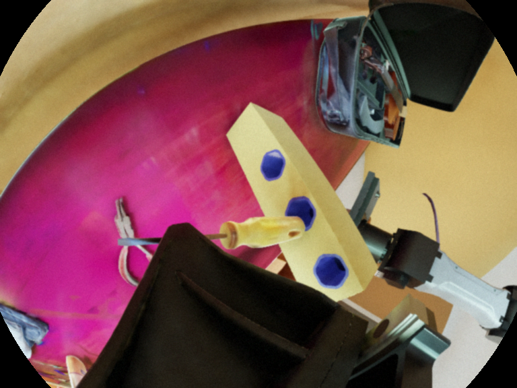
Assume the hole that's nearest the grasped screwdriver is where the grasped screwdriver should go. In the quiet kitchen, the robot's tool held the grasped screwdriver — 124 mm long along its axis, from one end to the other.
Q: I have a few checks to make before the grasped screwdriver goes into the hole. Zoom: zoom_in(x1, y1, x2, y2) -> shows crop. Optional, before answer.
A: zoom_in(210, 160, 330, 280)
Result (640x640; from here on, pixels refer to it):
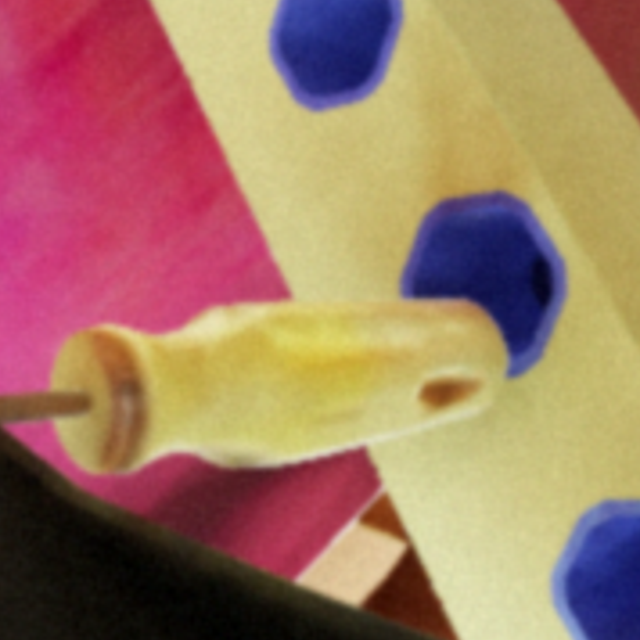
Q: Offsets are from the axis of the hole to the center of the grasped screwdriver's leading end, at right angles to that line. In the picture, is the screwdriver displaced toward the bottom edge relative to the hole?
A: Yes
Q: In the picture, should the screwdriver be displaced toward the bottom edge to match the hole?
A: No
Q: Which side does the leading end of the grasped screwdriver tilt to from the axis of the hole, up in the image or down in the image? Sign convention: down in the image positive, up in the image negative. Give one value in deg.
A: 1
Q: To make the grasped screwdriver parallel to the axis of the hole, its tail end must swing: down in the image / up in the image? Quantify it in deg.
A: Down, 1 deg
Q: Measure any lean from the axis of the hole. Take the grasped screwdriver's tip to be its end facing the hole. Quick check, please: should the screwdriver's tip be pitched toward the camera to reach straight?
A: No
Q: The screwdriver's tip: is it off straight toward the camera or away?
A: Toward, by 2°.
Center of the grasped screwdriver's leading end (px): [463, 356]
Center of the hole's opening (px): [479, 286]
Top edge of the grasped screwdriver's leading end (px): [456, 299]
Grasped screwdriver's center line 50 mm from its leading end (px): [207, 389]
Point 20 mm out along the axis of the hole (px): [402, 293]
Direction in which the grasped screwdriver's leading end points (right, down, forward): [0.72, 0.05, 0.69]
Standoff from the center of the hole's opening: 5.0 mm
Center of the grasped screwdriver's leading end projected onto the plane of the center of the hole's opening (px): [481, 353]
